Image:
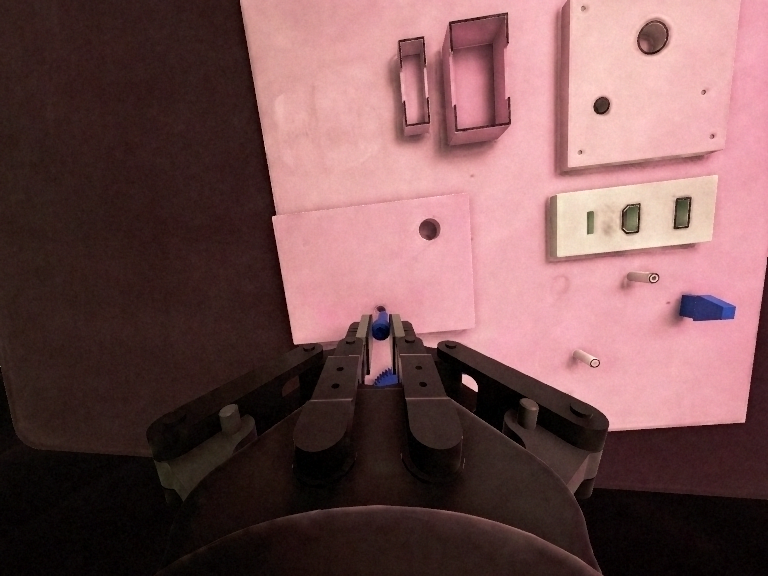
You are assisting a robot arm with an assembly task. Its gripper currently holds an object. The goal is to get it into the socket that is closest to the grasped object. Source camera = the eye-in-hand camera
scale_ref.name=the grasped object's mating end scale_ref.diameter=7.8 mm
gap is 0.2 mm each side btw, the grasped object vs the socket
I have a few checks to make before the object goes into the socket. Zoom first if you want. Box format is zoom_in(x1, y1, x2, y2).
zoom_in(320, 260, 420, 360)
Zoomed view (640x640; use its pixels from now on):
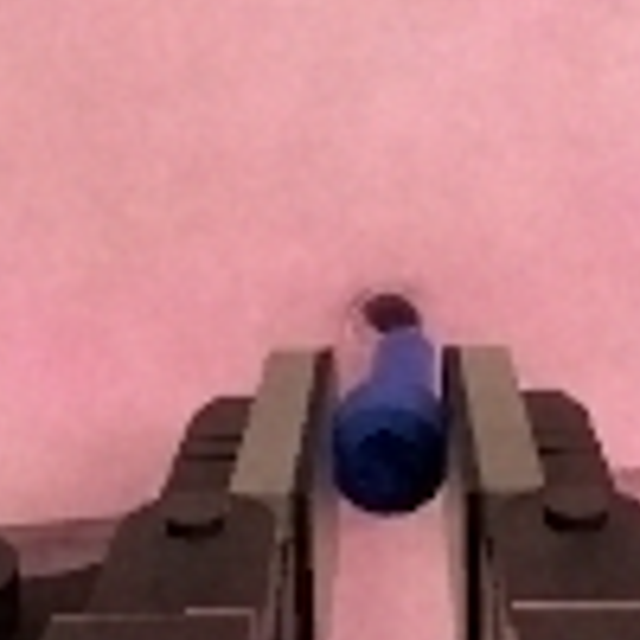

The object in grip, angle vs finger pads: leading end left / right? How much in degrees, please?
Right, 4 deg

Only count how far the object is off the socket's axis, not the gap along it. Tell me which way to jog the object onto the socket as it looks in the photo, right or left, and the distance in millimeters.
Left, 2.7 millimeters

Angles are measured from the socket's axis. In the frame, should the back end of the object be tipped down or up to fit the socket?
up

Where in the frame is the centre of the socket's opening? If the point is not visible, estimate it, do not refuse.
[387, 327]

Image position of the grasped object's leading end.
[404, 358]

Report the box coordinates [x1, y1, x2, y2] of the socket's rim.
[354, 294, 420, 360]

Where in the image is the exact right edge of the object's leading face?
[438, 358]

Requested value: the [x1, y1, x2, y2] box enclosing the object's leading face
[371, 327, 437, 388]

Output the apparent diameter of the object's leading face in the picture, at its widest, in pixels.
67 px

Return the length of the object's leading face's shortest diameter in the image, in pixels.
61 px

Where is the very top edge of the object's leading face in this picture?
[404, 327]

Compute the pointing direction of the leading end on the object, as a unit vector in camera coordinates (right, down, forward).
[0.06, -0.27, 0.96]

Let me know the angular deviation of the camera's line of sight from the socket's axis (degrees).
15 deg

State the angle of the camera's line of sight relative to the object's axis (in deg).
23 deg

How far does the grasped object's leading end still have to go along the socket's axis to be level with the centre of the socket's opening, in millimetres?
Unclear when looking along the axis: probably 3 to 23 mm. A look from the side would settle it.

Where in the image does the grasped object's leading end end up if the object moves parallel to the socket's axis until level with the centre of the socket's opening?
[408, 331]

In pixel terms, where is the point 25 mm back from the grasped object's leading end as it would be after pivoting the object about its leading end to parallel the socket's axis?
[394, 425]
